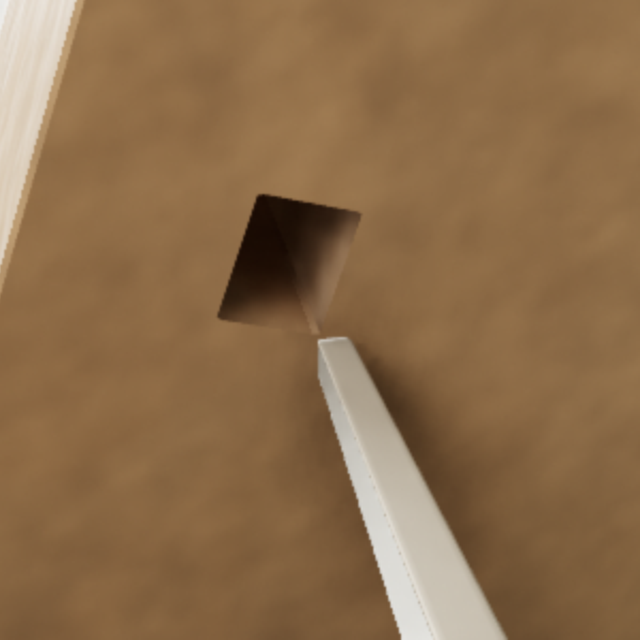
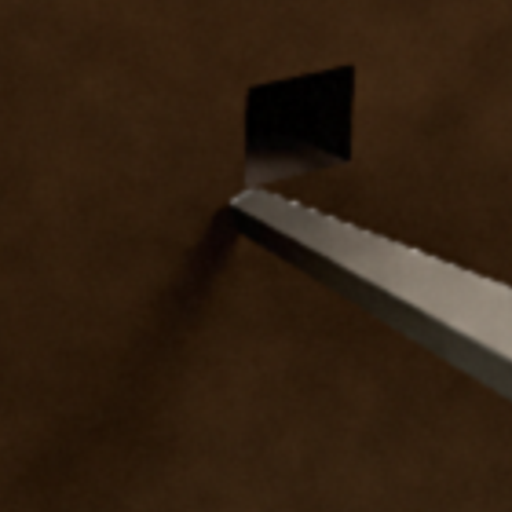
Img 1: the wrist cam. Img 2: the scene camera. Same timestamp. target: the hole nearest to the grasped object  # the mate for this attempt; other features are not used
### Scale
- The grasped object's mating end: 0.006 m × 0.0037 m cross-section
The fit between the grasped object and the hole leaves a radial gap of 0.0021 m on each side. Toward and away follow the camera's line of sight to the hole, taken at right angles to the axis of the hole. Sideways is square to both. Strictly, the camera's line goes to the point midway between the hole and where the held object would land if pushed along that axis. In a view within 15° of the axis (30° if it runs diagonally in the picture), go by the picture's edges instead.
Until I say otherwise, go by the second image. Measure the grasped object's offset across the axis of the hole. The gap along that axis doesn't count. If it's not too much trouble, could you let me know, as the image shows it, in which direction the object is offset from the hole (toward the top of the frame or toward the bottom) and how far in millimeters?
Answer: Toward the bottom of the frame, 7.3 mm
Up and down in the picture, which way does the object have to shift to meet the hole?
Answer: Up
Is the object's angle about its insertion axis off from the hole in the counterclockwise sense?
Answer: Yes.
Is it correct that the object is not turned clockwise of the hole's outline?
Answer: Yes
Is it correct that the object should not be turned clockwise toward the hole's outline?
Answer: No
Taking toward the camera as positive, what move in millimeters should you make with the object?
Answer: -2.4 mm
